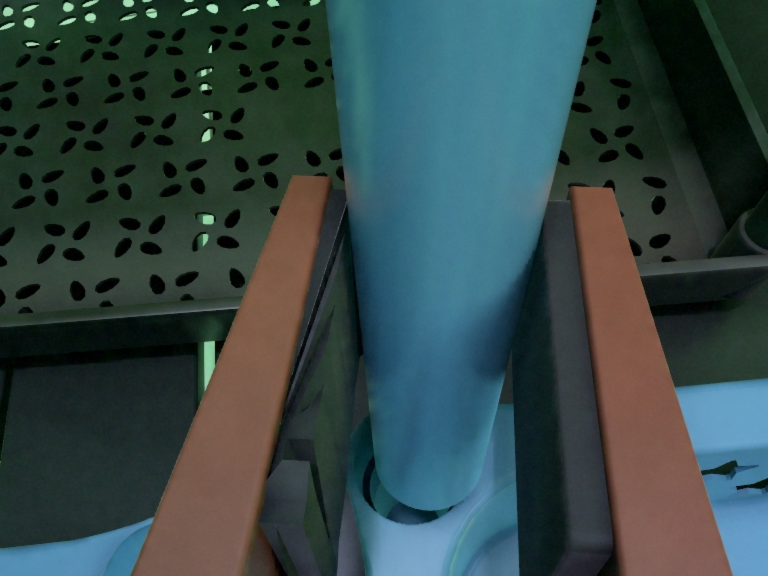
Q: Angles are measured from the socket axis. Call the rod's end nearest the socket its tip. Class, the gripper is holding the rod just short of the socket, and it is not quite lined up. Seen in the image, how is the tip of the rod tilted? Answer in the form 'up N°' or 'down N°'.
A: down 12.1°
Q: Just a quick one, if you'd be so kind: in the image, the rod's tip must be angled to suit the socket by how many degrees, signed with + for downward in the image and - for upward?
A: -12.1°
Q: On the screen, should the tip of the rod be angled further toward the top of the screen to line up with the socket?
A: Yes
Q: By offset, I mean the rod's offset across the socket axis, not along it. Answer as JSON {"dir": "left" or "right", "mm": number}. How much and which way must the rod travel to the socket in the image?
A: {"dir": "left", "mm": 2.8}
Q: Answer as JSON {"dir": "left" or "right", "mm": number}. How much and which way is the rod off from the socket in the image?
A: {"dir": "right", "mm": 2.8}
